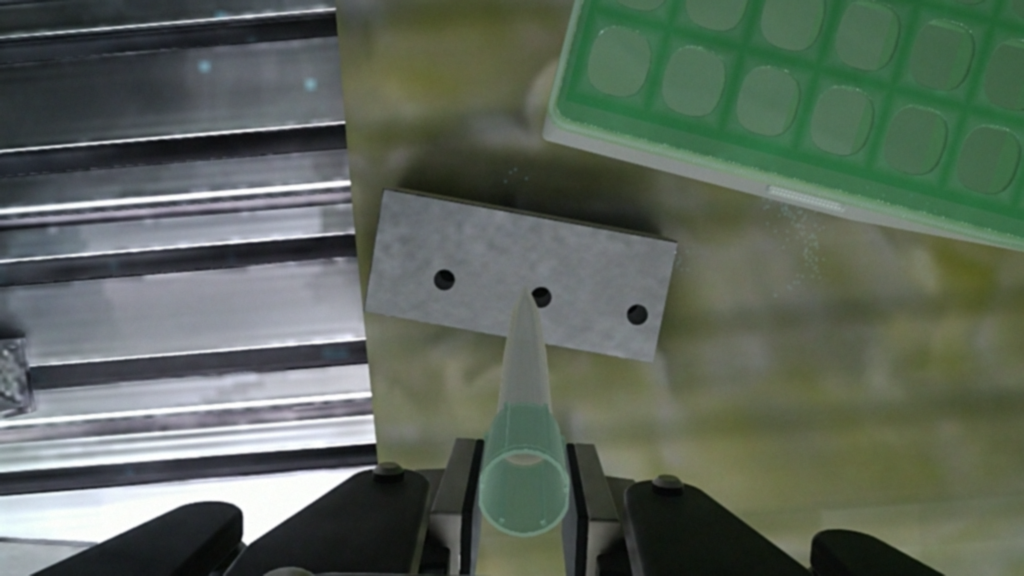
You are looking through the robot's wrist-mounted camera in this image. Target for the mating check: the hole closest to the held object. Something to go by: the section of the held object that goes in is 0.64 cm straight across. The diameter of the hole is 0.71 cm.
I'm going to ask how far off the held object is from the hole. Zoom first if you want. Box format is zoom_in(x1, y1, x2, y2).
zoom_in(470, 230, 570, 330)
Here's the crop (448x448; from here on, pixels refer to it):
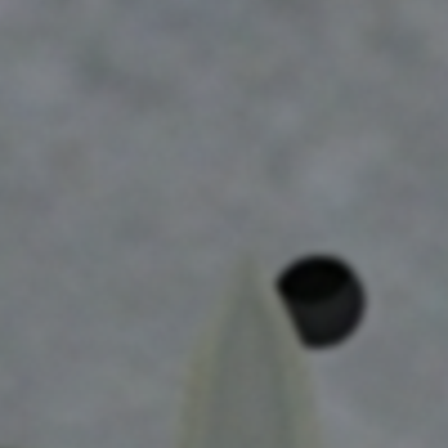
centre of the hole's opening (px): [318, 302]
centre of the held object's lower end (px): [249, 263]
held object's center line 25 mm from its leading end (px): [248, 344]
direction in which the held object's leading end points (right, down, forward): [0.02, -0.21, 0.98]
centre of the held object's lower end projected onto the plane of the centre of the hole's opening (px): [247, 250]
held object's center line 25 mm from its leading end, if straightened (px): [254, 311]
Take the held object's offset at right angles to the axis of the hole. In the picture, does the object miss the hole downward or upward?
It misses upward in the picture.
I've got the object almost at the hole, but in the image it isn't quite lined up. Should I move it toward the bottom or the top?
bottom
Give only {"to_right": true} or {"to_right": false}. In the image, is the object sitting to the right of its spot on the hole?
{"to_right": false}
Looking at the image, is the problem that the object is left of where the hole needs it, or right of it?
It's left of it.
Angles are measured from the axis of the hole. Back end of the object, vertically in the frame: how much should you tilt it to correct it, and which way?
5°, up
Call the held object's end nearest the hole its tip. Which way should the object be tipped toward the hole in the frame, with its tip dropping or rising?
dropping
